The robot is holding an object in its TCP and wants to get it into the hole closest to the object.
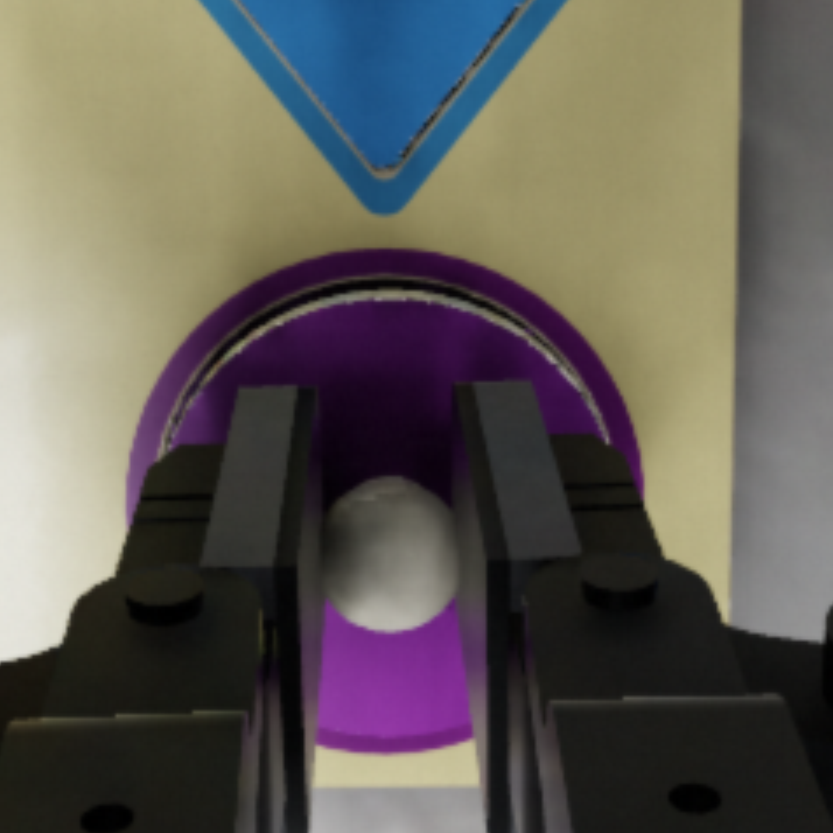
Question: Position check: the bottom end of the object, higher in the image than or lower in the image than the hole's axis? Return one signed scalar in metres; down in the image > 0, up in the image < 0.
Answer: -0.0004
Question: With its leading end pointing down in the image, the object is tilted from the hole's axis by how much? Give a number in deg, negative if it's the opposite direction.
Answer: -5
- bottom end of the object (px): (389, 511)
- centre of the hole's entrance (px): (385, 505)
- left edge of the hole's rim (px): (154, 506)
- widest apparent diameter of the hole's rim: 458 px
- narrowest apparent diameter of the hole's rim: 440 px
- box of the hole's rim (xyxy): [160, 283, 614, 725]
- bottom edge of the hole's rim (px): (386, 726)
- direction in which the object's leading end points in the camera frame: [-0.02, -0.22, 0.98]
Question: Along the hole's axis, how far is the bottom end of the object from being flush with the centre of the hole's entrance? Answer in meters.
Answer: Can't tell exactly when looking along the axis: about 0.0000 to 0.0100 m. A look from the side would help.
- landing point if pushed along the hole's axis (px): (389, 501)
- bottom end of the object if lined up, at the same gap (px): (385, 515)
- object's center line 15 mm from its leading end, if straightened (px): (389, 558)
